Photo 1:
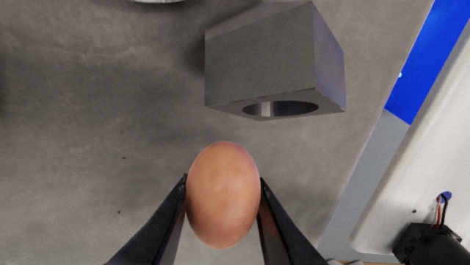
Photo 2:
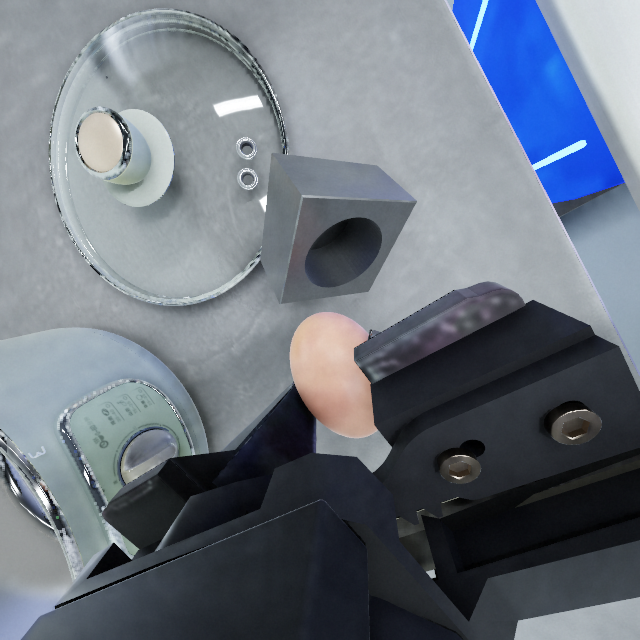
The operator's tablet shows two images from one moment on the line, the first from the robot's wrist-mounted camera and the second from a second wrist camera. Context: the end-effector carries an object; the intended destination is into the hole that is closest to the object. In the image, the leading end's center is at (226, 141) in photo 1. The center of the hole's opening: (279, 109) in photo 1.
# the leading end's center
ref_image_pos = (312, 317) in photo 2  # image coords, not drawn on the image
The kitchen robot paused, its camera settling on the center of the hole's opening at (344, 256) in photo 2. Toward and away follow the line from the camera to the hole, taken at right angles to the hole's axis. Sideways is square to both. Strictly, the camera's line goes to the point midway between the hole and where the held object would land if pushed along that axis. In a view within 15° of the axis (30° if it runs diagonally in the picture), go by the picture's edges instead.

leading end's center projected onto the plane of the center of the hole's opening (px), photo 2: (299, 292)
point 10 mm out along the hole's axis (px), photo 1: (279, 126)
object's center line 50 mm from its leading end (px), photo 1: (220, 228)
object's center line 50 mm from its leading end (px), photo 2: (359, 411)

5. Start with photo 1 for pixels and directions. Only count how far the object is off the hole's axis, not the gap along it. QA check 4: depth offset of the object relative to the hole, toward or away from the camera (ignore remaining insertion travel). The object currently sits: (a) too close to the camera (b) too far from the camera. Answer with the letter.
a

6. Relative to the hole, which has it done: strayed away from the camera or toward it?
toward
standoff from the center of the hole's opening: 19 mm

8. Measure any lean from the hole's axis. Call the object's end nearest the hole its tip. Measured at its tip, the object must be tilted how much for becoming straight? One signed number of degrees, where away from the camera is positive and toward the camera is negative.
+10°

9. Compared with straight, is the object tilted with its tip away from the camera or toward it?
It's tilted with its tip toward the camera.
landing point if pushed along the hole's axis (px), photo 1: (226, 108)
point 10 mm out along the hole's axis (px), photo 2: (353, 269)

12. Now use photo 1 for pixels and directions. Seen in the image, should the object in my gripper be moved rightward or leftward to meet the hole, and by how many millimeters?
Rightward, 30 mm

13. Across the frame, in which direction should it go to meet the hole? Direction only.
right
